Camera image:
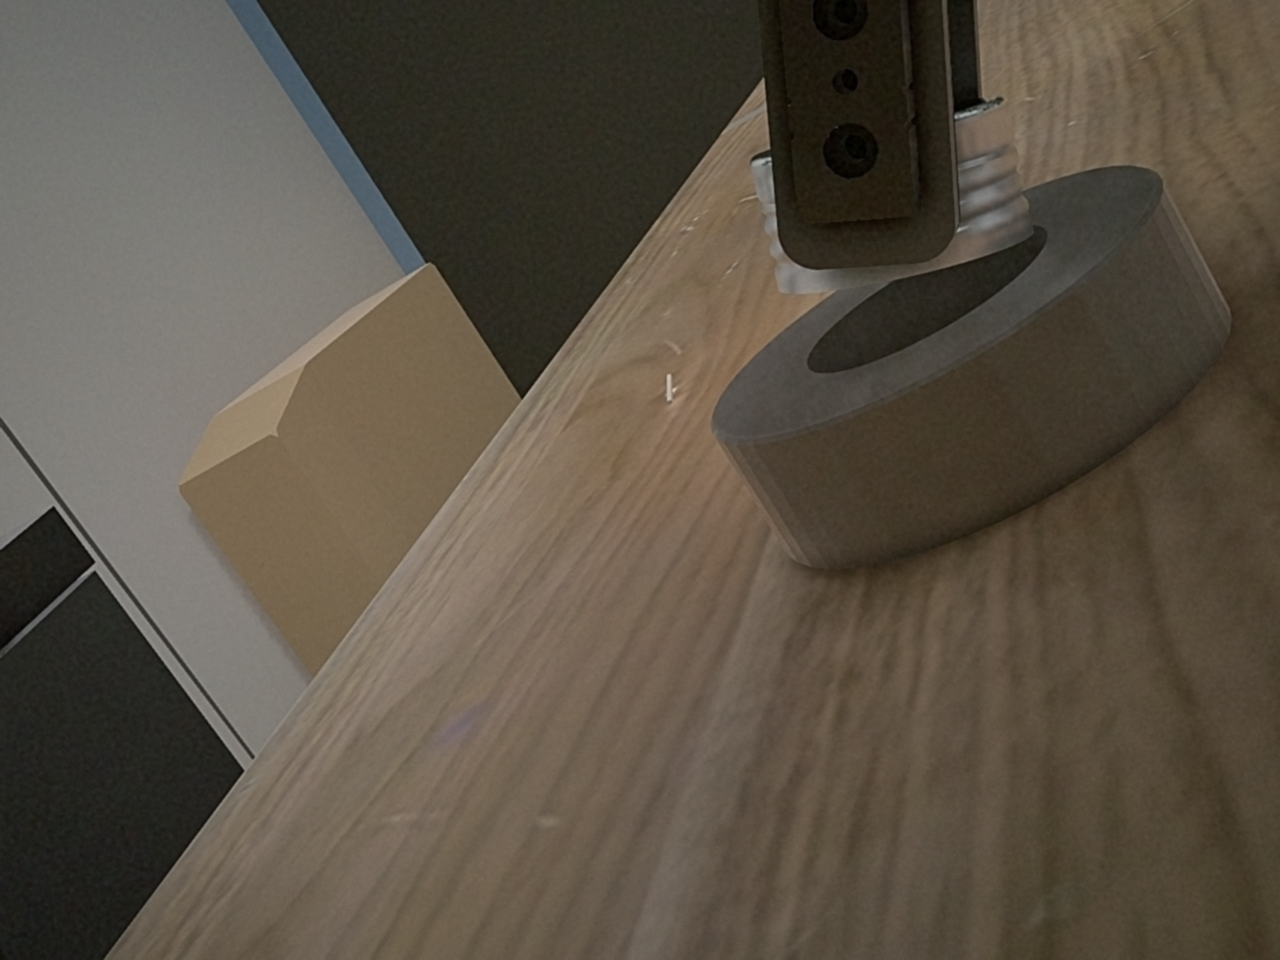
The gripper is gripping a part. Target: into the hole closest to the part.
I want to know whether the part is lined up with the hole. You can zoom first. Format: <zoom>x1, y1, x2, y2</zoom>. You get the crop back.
<zoom>660, 0, 1170, 510</zoom>
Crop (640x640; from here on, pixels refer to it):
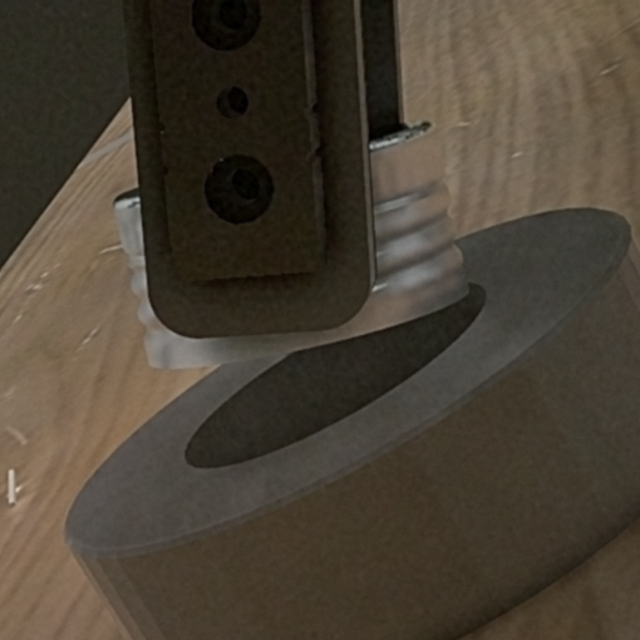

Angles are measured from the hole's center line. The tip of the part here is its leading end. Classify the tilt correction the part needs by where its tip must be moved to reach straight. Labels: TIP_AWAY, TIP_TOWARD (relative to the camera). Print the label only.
TIP_AWAY

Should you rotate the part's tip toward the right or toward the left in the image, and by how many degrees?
Toward the right, 17°

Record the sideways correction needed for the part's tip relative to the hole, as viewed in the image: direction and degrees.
Right, 17°
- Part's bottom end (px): x=306, y=326
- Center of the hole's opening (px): x=331, y=374
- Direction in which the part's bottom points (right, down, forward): [0.24, 0.95, 0.21]
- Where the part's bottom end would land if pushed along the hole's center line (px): x=333, y=373
